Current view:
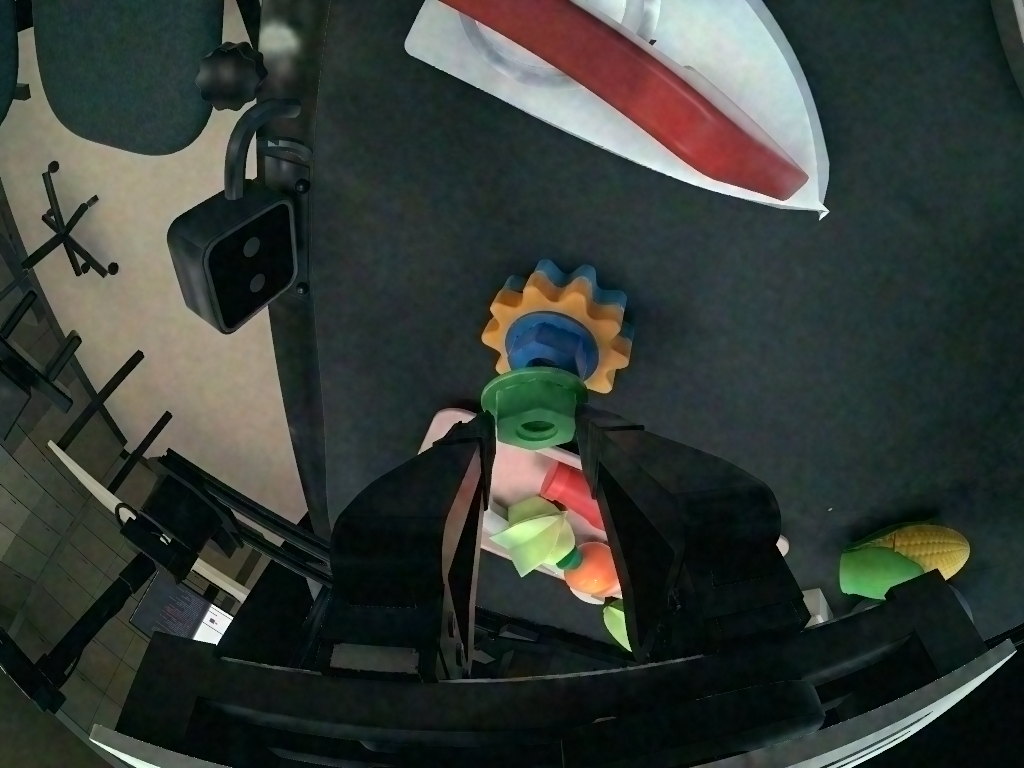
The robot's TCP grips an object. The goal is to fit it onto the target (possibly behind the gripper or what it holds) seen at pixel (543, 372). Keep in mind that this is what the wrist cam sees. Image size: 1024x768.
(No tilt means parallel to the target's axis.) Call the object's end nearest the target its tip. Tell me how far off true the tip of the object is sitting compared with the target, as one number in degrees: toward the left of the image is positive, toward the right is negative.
19.6°
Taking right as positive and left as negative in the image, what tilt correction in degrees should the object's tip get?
19.6°
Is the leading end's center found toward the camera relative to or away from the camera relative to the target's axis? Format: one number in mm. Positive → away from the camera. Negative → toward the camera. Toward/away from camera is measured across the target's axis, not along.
-0.4
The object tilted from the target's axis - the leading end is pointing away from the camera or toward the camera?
toward
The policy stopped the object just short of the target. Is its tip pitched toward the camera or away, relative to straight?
Its tip is pitched toward the camera.
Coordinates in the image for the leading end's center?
[534, 397]
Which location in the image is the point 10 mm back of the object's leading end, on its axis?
[536, 424]
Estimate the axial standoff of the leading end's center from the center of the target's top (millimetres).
12.1 mm
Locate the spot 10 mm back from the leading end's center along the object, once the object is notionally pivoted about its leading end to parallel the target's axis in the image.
[526, 420]
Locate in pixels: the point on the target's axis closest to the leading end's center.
[534, 398]
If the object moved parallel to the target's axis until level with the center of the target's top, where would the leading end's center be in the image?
[544, 372]
